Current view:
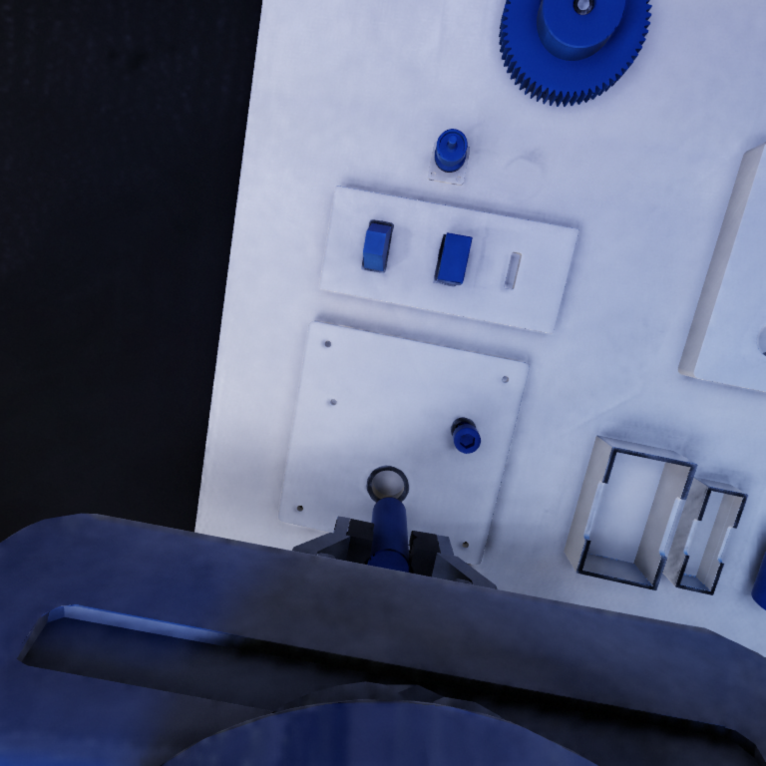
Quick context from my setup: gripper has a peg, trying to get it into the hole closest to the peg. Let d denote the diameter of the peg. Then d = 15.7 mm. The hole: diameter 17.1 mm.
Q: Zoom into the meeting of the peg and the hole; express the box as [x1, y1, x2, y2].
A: [320, 420, 480, 580]
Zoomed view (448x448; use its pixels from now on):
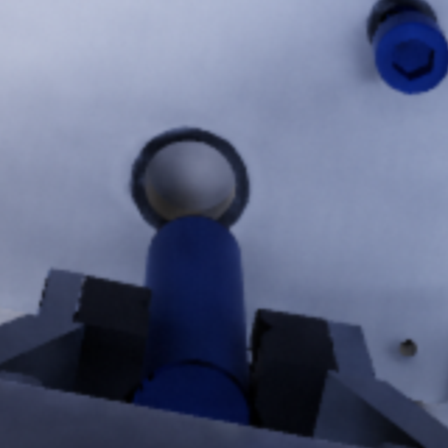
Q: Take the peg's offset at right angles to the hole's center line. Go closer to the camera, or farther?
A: Closer.
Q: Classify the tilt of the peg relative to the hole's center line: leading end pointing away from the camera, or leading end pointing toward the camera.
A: Away
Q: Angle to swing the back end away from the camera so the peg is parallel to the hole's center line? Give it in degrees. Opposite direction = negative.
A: 2
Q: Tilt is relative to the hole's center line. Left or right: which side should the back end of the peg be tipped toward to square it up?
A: Left
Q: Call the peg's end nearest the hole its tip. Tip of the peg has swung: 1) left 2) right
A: 1
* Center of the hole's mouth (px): (189, 184)
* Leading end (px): (194, 258)
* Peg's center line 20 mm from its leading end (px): (193, 313)
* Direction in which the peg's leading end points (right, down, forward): [0.02, -0.14, 0.99]
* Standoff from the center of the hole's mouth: 27.3 mm
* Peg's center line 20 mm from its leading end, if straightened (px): (184, 315)
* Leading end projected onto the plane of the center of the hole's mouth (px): (205, 195)
